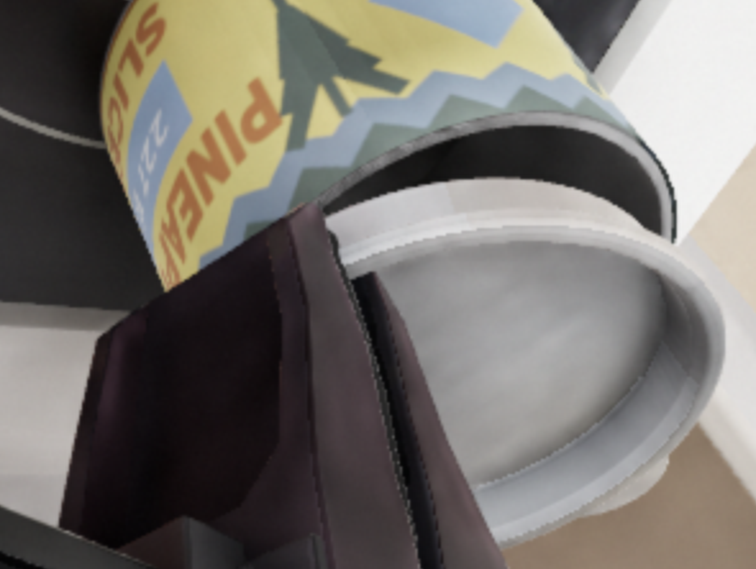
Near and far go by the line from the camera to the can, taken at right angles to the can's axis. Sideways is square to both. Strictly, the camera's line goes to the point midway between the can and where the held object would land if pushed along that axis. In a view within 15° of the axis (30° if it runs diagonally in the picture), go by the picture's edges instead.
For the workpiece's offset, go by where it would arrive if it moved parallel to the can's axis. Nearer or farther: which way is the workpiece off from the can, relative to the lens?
Nearer

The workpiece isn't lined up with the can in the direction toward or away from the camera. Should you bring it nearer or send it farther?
Farther

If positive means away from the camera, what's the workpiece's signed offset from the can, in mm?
-7 mm

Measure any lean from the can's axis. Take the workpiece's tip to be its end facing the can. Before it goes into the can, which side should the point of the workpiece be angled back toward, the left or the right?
It should be angled back toward the left.

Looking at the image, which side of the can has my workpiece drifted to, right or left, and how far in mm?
Left, 5 mm

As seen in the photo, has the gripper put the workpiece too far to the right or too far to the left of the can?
It has put it too far to the left.

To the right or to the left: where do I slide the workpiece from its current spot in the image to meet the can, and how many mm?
To the right, 5 mm
